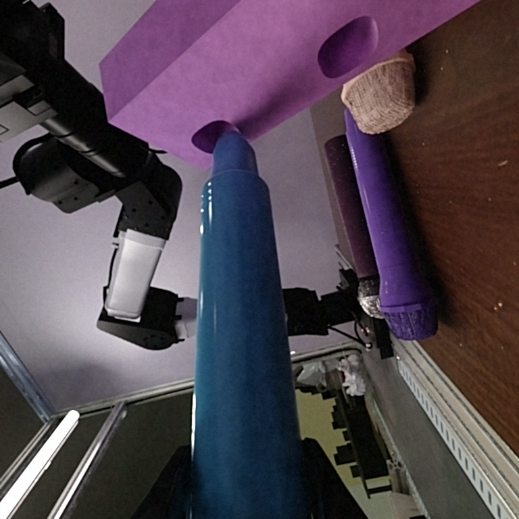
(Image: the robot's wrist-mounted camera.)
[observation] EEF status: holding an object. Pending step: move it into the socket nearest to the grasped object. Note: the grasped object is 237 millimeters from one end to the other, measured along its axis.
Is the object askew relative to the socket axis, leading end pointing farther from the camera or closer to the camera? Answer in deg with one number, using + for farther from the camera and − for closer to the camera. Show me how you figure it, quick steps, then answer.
If it were straight, the object would be seen about 55° from end-on
It's seen about 39° from end-on
Its tail end leans 55 - 39 = 16° closer to the camera, so its leading end points farther from the camera
Answer: 16
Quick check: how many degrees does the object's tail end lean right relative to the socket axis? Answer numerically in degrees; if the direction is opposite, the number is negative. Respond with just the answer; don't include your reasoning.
-9
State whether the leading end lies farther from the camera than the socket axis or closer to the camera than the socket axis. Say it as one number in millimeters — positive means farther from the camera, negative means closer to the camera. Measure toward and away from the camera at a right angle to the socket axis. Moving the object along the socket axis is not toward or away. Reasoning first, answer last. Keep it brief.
Leading end at [233, 143], socket at [216, 138]
Gap along the axis ≈ 3.8 mm
Pushed straight in, it lands at [232, 137]
Its miss has a component of 3.1 px farther from the camera
Scale that way ≈ 1.2 px/mm
Offset = 3.1 / 1.2 = 2.6 mm
Answer: 2.6
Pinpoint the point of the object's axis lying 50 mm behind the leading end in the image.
[237, 217]
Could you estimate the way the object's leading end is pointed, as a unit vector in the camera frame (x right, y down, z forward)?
[-0.07, -0.88, 0.47]
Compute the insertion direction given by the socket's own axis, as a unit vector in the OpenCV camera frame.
[-0.25, -0.95, 0.20]
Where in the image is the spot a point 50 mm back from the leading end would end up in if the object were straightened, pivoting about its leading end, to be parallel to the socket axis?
[256, 228]
